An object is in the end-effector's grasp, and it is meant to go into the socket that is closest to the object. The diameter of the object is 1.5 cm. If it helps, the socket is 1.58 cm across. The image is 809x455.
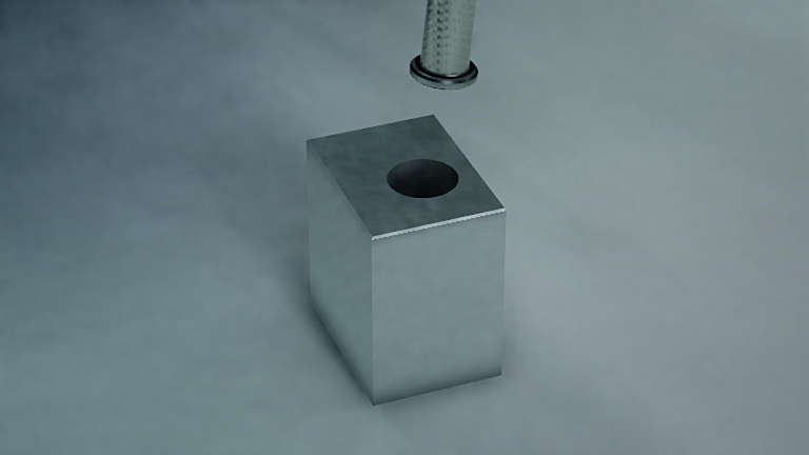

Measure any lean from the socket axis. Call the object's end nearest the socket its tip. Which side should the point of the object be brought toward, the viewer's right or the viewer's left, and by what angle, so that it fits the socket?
The viewer's right, 6°
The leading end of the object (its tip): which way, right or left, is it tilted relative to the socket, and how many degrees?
Left, 6°
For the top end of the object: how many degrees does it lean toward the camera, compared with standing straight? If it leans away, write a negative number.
-4°
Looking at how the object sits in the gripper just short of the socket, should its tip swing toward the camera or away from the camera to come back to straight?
Its tip should swing 4° away from the camera.
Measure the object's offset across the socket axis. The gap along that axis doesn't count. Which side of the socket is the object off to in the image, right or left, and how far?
Right, 4.4 mm
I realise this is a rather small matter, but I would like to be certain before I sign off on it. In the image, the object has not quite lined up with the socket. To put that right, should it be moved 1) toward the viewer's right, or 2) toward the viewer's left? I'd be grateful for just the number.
2
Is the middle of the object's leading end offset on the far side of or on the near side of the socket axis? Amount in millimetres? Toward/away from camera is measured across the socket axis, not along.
9.7 mm to the far side
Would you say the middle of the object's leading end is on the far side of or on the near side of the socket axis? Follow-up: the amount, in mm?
9.7 mm to the far side
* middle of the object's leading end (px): (443, 74)
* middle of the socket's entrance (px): (422, 178)
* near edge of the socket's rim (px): (422, 198)
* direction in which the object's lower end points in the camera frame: [-0.10, 0.86, 0.50]
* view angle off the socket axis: 57 degrees
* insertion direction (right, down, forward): [0.00, 0.83, 0.56]
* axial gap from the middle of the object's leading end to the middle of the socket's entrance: 20.7 mm
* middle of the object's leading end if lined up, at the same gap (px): (423, 97)
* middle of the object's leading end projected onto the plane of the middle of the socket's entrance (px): (442, 154)
